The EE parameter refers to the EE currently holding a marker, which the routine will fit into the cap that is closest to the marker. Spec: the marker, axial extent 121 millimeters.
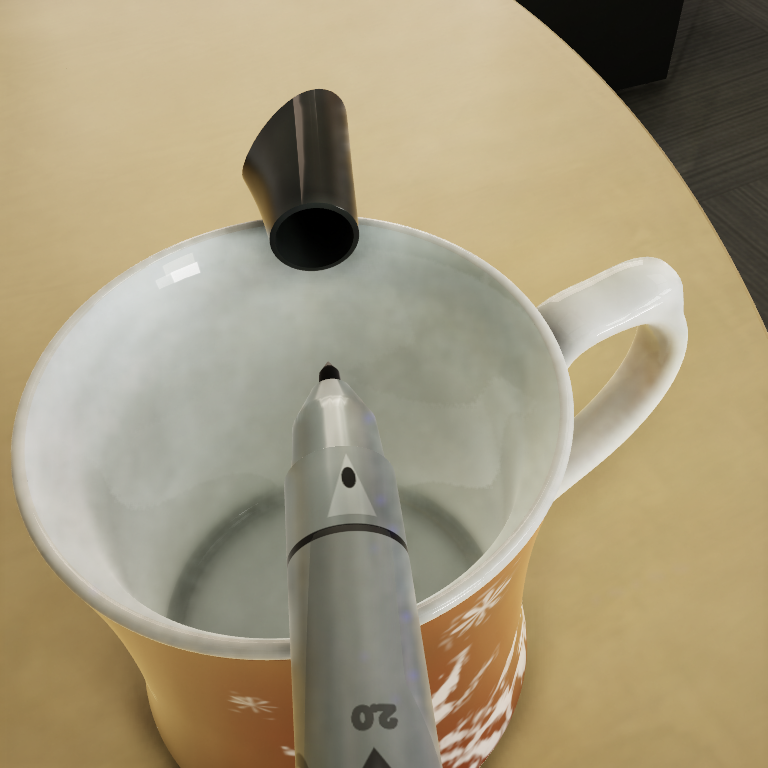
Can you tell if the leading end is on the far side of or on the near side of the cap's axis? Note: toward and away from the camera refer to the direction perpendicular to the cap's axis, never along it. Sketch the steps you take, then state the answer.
Leading end at [327, 361], cap at [314, 238]
Gap along the axis ≈ 32.6 mm
Pushed straight in, it lands at [313, 223]
Its miss has a component of 15.0 px to the near side
Scale that way ≈ 4.37 px/mm
Offset = 15.0 / 4.37 = 3.4 mm
=> near side

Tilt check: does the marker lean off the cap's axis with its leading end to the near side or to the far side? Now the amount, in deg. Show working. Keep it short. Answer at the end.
Leading end at [327, 361]
50 mm back along its center line: [357, 659]
If it were straight, that would be at [362, 676]
The difference has a component of 15.9 px to the near side
At about 3.49 px/mm, that's 15.9 / 3.49 = 4.6 mm
Its tail end leans asin(4.6 / 50) = 5° that way, so its leading end points to the far side
=> far side, 5 degrees
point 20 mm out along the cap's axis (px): [323, 318]
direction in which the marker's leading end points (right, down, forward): [-0.11, -0.70, 0.71]
